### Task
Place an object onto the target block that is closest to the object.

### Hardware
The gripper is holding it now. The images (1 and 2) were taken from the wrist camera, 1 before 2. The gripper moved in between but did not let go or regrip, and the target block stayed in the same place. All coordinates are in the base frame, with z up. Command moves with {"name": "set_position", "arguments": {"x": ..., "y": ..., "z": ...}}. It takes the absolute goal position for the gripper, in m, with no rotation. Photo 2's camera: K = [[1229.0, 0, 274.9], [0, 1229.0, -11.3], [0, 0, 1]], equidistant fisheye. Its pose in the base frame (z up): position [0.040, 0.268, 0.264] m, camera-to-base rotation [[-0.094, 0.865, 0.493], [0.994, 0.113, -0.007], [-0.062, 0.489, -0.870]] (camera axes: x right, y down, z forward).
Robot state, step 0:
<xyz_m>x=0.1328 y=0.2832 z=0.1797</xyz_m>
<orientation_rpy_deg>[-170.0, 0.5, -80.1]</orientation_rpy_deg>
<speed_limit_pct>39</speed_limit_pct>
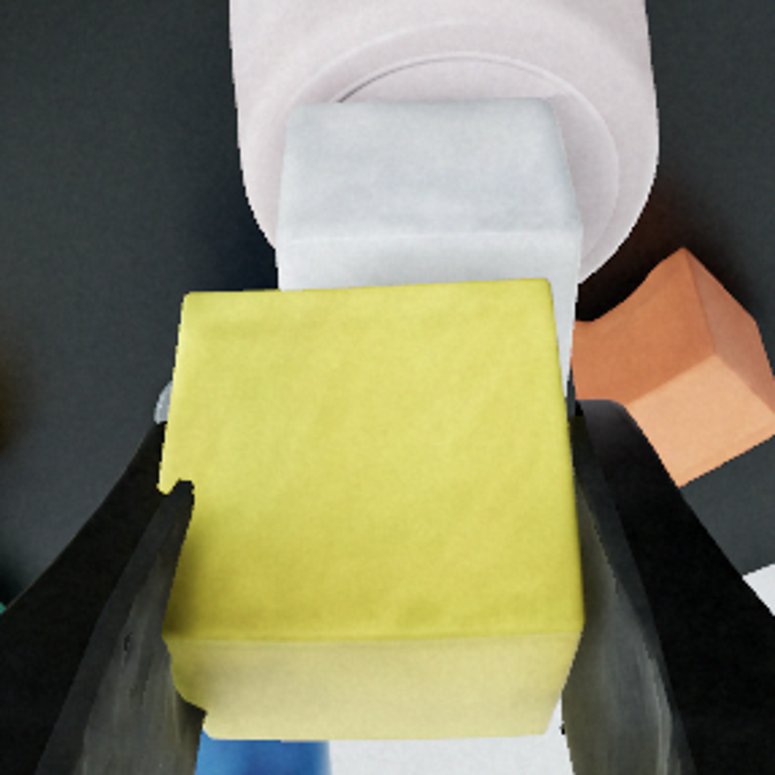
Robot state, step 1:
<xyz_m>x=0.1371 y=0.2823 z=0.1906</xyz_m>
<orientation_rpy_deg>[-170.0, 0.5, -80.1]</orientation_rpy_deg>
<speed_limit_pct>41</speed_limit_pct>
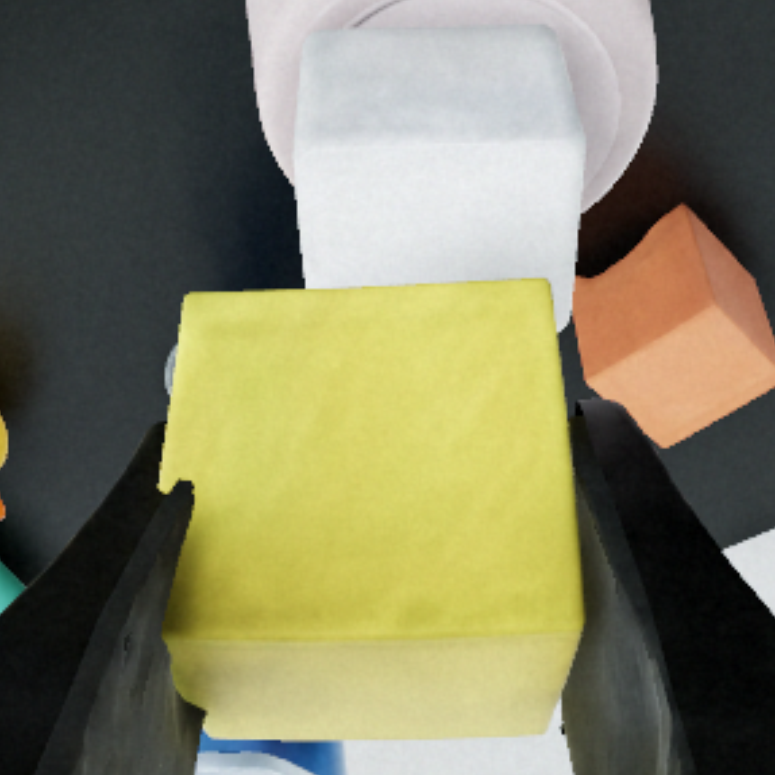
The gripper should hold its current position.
{"name": "set_position", "arguments": {"x": 0.1371, "y": 0.2823, "z": 0.1906}}
